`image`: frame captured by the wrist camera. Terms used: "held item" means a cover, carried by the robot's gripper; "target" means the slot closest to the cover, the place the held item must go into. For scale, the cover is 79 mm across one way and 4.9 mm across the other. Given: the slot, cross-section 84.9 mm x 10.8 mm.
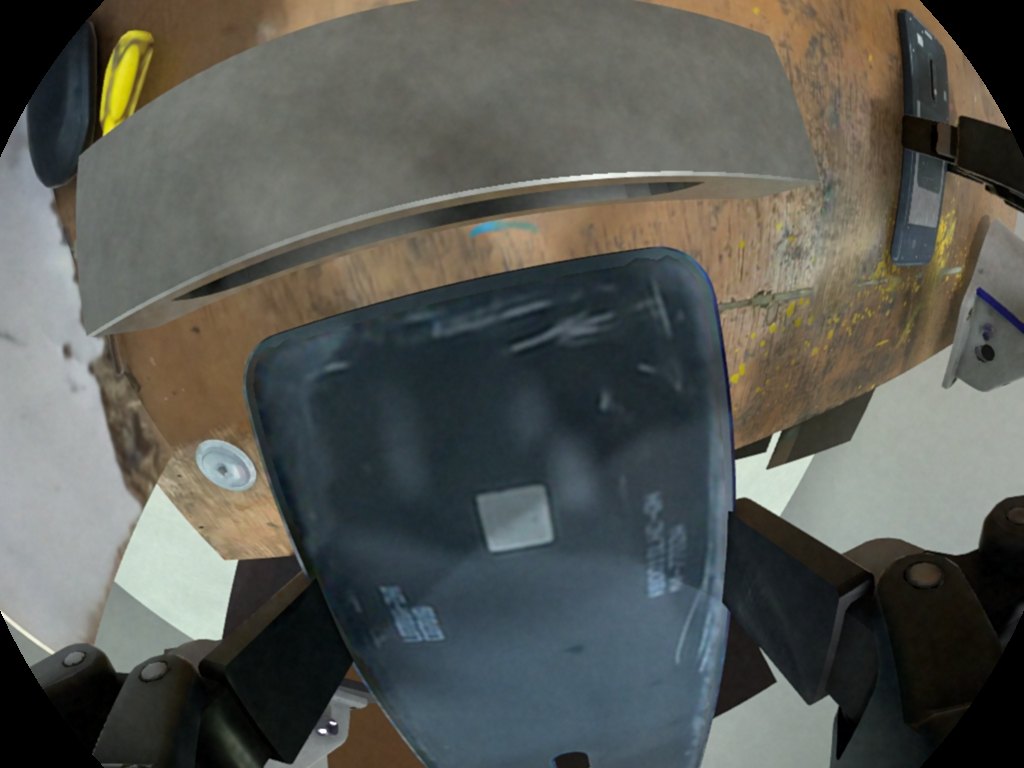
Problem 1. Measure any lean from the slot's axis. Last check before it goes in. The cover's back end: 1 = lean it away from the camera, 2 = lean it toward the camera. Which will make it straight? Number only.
1
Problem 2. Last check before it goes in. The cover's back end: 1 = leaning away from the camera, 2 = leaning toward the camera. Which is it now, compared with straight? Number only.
2
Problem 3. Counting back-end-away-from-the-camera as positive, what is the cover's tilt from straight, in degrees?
-7 degrees
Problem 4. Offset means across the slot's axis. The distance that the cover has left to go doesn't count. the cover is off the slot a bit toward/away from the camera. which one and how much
away, 2 mm
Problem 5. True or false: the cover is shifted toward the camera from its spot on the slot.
False
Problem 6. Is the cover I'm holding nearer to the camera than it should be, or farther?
It's farther than it should be.
